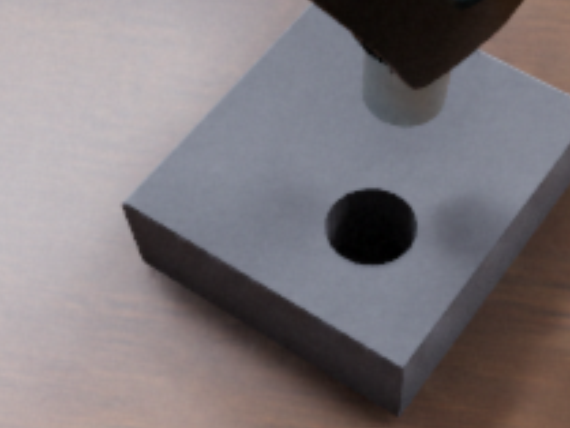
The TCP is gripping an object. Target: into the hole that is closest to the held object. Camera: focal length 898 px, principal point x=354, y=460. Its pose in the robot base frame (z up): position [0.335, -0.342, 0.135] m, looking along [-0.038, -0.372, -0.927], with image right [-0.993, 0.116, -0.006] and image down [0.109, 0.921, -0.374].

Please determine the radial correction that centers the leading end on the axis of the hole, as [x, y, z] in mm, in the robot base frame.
[5.9, 10.5, 0.0]
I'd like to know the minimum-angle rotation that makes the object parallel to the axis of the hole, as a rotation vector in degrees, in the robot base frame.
[3, 3, 0]
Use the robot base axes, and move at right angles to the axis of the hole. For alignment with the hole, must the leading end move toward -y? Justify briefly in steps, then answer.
Move to the right ≈ -4.2 mm, along [-0.99, 0.16, 0.00]
Move away from the viewer ≈ -11.3 mm, along [-0.16, -0.99, 0.00]
y: -4.2 × 0.16 + -11.3 × -0.99 = 10.5 mm
So: No
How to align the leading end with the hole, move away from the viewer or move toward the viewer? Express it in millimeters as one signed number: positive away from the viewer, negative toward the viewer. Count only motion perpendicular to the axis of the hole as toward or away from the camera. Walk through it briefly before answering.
Leading end at x=403, y=94, hole at x=371, y=226
Gap along the axis ≈ 16.4 mm
Pushed straight in, it lands at x=399, y=169
Its miss has a component of 57.2 px away from the viewer
Scale that way ≈ 5.05 px/mm
Offset = 57.2 / 5.05 = 11.3 mm
So: -11.3
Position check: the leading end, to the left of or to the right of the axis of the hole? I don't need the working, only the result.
Right
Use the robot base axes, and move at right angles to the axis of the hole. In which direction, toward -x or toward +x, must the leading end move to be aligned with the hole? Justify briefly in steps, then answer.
Move to the right ≈ -4.2 mm, along [-0.99, 0.16, 0.00]
Move away from the viewer ≈ -11.3 mm, along [-0.16, -0.99, 0.00]
x: -4.2 × -0.99 + -11.3 × -0.16 = 6.0 mm
So: +x
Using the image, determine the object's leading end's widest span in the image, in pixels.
84 px
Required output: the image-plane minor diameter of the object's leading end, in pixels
68 px
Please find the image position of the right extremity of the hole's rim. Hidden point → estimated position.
x=417, y=227
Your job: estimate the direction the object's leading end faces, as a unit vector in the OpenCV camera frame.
[-0.05, 0.33, 0.94]
